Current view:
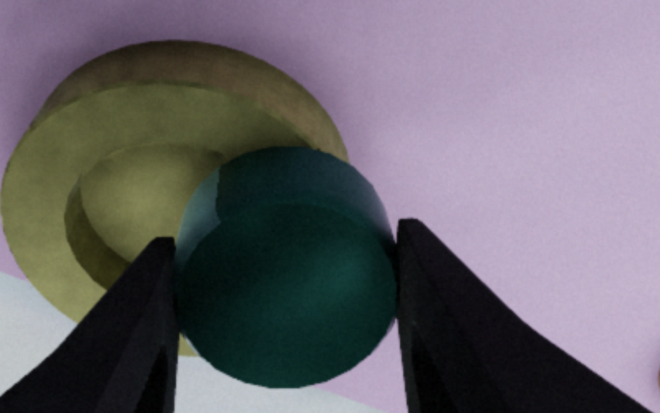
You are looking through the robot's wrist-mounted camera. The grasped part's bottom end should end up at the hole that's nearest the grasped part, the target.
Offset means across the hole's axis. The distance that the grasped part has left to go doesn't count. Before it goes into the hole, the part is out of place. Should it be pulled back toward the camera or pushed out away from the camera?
Pushed out
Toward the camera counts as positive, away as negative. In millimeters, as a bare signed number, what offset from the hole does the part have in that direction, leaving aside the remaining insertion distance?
6.0
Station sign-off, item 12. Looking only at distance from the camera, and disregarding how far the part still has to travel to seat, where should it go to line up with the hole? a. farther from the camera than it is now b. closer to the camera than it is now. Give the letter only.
a
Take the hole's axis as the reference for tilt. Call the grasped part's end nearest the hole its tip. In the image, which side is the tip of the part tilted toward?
Left
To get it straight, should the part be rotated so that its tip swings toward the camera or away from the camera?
Toward the camera
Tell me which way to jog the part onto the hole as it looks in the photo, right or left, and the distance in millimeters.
Left, 17.8 millimeters
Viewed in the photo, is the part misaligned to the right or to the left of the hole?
Right
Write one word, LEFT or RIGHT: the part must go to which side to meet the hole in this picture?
LEFT
